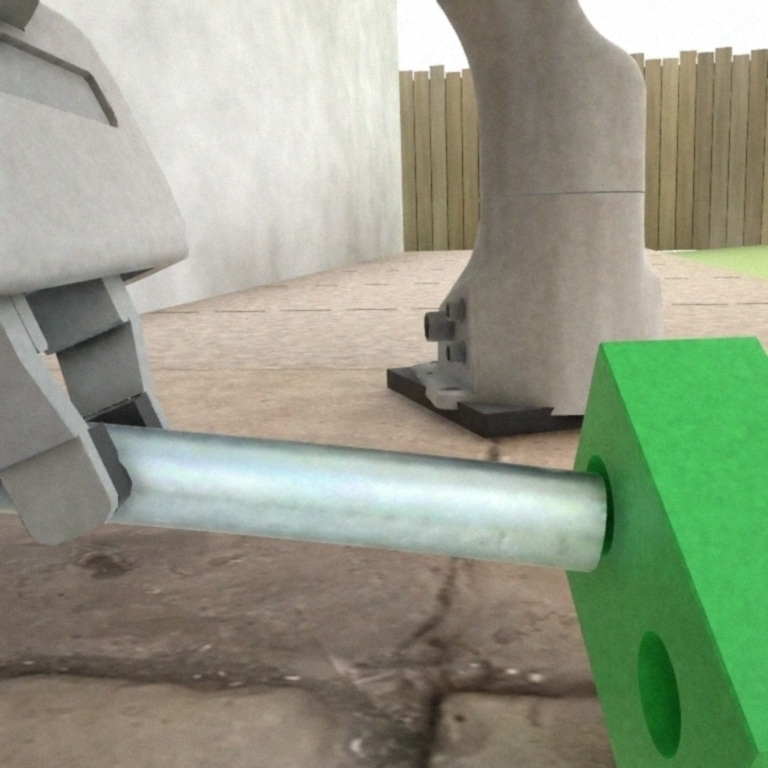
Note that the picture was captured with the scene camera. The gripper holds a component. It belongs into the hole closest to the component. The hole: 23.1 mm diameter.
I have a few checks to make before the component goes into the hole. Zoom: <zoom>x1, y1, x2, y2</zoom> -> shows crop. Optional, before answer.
<zoom>280, 270, 740, 730</zoom>
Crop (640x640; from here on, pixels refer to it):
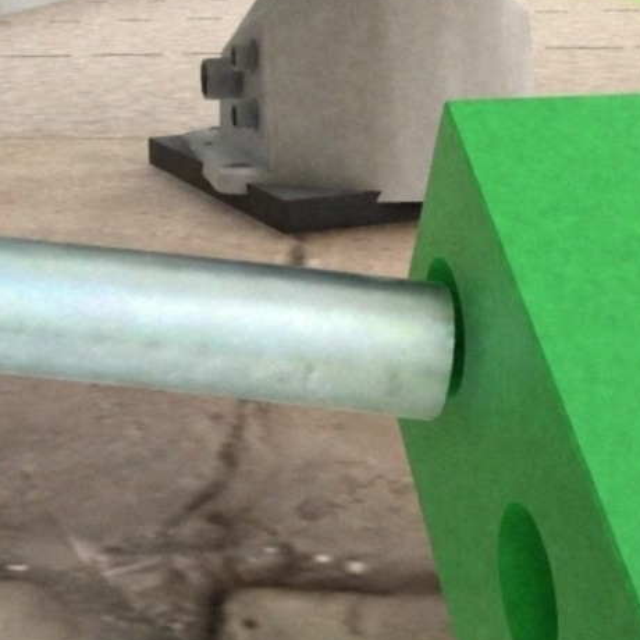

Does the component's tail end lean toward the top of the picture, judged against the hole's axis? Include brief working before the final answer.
Leading end at [440, 351]
50 mm back along its center line: [123, 319]
If it were straight, that would be at [122, 367]
The difference has a component of 47.3 px toward the top of the picture
At about 6.47 px/mm, that's 47.3 / 6.47 = 7.3 mm
Its tail end leans asin(7.3 / 50) = 8° that way, so its leading end points toward the bottom of the picture
=> yes

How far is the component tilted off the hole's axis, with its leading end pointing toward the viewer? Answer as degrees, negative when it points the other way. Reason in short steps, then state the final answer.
If it were straight, the component would be seen about 74° from end-on
It's seen about 77° from end-on
Its tail end leans 77 - 74 = 3° away from the viewer, so its leading end points toward the viewer
=> 3

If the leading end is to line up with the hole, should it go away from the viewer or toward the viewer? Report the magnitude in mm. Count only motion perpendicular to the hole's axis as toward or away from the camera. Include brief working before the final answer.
Leading end at [440, 351], hole at [443, 327]
Gap along the axis ≈ 3.0 mm
Pushed straight in, it lands at [459, 350]
Its miss has a component of 13.9 px toward the viewer
Scale that way ≈ 1.77 px/mm
Offset = 13.9 / 1.77 = 7.9 mm
=> away, 7.9 mm

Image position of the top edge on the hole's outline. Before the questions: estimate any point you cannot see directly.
[437, 256]

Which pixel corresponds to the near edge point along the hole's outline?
[464, 325]

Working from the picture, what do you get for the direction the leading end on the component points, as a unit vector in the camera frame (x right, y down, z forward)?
[1.00, 0.10, -0.01]

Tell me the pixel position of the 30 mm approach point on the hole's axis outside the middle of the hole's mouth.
[261, 336]

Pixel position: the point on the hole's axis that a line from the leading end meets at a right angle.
[425, 328]

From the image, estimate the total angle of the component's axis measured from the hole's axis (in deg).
9°
